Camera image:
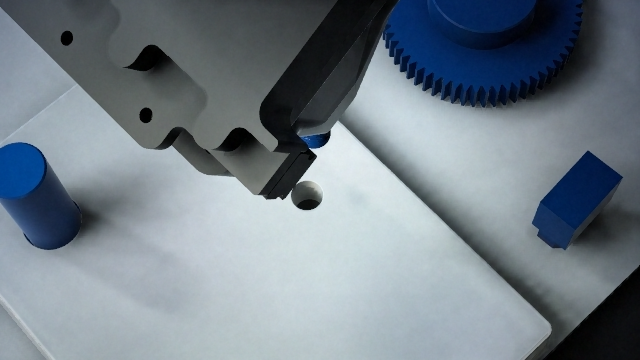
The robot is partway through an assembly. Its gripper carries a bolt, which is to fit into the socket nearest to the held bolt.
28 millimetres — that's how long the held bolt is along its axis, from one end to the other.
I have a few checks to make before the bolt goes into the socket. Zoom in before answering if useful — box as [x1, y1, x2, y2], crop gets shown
[230, 100, 360, 230]
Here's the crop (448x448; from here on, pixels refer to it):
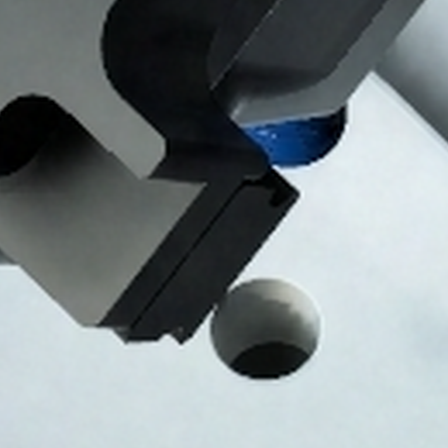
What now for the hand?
Shift the bolt 3.7 mm left and 2.5 mm closer to the camera. Then guide it straight in.
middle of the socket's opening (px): (265, 327)
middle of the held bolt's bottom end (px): (291, 118)
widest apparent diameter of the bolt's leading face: 111 px
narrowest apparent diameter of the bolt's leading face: 99 px
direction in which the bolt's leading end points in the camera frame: [0.02, 0.40, 0.92]
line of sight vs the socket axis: 23°
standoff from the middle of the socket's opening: 33.9 mm
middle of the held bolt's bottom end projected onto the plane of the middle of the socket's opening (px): (307, 296)
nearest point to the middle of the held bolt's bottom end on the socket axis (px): (245, 153)
